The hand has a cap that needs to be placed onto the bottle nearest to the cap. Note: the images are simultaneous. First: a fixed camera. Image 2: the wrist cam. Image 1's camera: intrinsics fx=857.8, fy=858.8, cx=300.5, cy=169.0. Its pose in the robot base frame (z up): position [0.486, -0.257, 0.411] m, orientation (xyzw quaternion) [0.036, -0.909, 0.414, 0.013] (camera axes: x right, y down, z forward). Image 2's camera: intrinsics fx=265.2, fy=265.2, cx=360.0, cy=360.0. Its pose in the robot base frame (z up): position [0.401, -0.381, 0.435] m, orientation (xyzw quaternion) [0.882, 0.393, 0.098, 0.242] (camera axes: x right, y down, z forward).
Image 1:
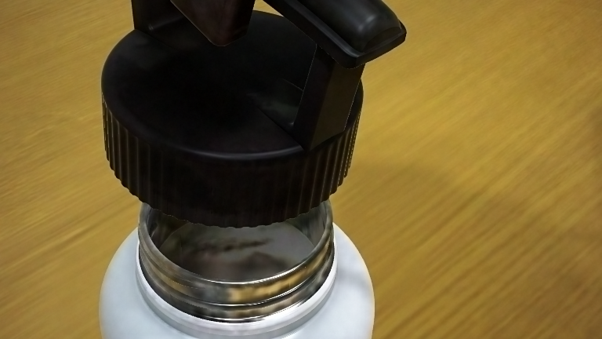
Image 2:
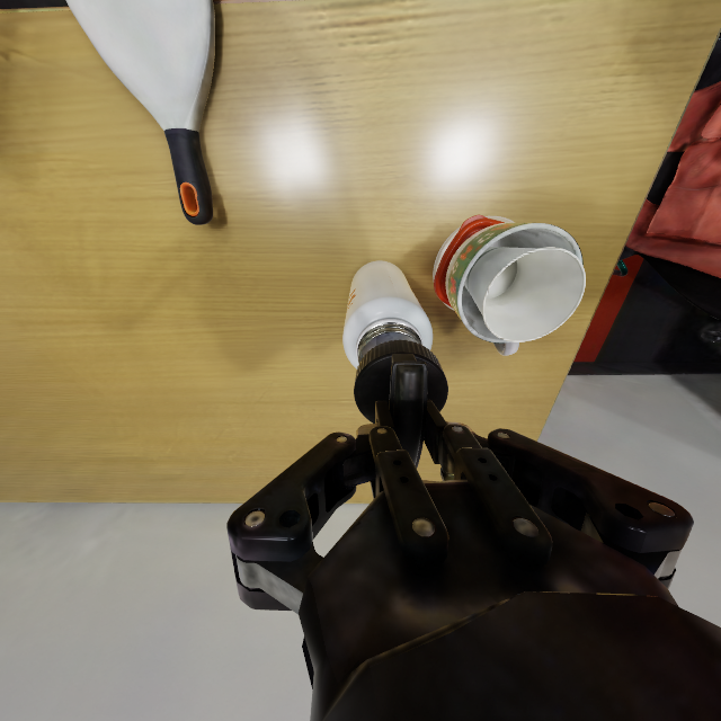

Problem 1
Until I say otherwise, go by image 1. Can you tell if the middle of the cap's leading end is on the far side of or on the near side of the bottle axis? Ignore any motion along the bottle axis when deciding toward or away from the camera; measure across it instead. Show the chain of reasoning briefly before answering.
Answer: Image 1: leading end at (230, 142), bottle at (237, 210)
Image 2: leading end at (398, 378), bottle at (391, 360)
Let g be the gap along the axis, d the offset away from image 1's camera, and s the offset to the right in image 1
s ≈ -2.1 mm
In image 1 it looks 19.0 mm out along the axis: 0.72 g + 0.69 d = 19.0
In image 2 it looks 3.1 mm across the axis (right is positive): -0.8 d - 0.61 s = 3.1
Solving: g = 28.6 mm, d = -2.3 mm
Final answer: near side
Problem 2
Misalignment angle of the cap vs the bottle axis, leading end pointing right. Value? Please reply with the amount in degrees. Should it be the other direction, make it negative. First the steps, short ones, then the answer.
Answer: Leading end at (230, 142)
30 mm back along its center line: (236, 51)
If it were straight, that would be at (230, 51)
The difference has a component of 6.1 px right
At about 3.94 px/mm, that's 6.1 / 3.94 = 1.5 mm
Its tail end leans asin(1.5 / 30) = 3° that way, so its leading end points left
Final answer: -3
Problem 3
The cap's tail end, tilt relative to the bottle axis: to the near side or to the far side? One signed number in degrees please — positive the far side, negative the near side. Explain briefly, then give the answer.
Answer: If it were straight, the cap would be seen about 51° from end-on
It's seen about 50° from end-on
Its tail end leans 51 - 50 = 1° to the near side, so its leading end points to the far side
Final answer: -1
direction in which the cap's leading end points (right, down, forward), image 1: [-0.10, 0.75, 0.66]
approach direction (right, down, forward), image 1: [-0.05, 0.75, 0.66]
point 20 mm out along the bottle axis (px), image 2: (393, 372)
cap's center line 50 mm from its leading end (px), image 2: (404, 420)
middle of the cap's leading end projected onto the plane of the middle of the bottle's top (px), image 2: (394, 360)
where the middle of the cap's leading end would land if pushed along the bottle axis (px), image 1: (230, 216)
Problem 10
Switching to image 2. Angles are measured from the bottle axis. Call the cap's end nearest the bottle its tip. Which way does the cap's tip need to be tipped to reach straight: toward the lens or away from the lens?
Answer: Toward the lens, by 3°.
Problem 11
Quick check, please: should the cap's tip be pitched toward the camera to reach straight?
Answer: Yes
